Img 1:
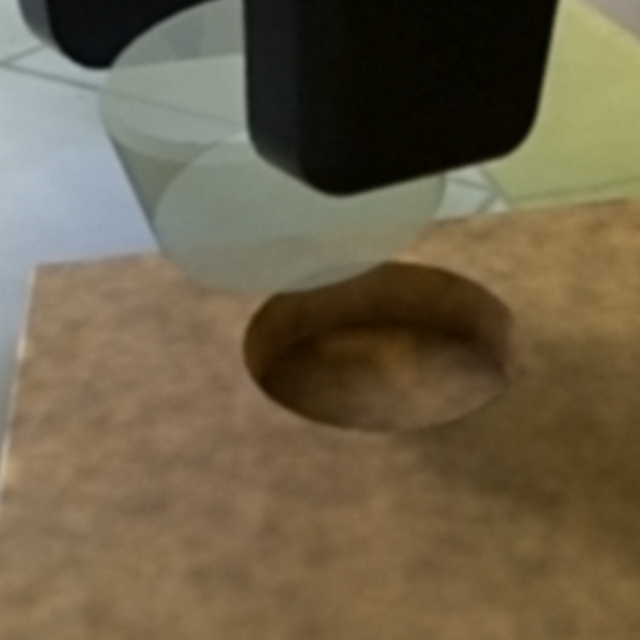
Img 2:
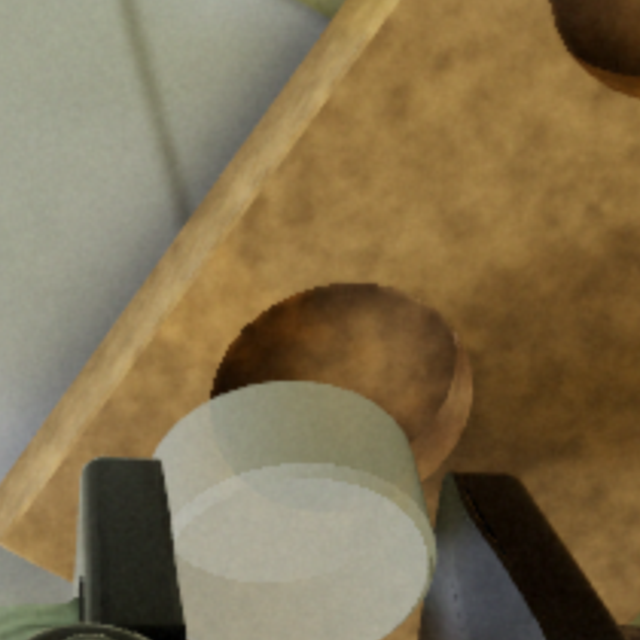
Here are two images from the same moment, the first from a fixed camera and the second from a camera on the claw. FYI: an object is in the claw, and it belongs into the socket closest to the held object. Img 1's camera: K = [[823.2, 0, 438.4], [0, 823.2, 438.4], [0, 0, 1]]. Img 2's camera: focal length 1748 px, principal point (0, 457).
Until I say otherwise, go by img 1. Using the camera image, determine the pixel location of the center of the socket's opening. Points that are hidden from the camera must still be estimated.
(383, 336)
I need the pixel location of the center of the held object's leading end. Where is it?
(299, 194)
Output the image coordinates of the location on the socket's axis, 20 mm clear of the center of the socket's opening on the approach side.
(377, 141)
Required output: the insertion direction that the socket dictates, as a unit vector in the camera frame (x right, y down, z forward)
[-0.02, 0.72, 0.70]
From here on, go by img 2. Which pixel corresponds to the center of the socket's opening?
(340, 402)
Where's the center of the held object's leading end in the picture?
(279, 486)
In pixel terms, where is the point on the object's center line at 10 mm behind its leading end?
(290, 555)
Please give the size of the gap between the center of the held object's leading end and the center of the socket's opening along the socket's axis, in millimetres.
13.2
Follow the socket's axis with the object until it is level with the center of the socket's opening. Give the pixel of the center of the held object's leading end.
(263, 422)
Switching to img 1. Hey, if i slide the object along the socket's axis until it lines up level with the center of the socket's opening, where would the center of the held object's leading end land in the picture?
(311, 313)
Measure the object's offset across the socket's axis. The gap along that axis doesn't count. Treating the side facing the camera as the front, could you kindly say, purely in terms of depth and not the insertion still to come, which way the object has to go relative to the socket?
Toward the front
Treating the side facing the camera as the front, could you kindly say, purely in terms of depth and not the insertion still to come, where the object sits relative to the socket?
Behind it
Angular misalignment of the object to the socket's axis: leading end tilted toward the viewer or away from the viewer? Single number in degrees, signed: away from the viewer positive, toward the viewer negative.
6
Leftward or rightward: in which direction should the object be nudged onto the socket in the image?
Rightward
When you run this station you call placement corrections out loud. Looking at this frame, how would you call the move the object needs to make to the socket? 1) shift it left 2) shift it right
2
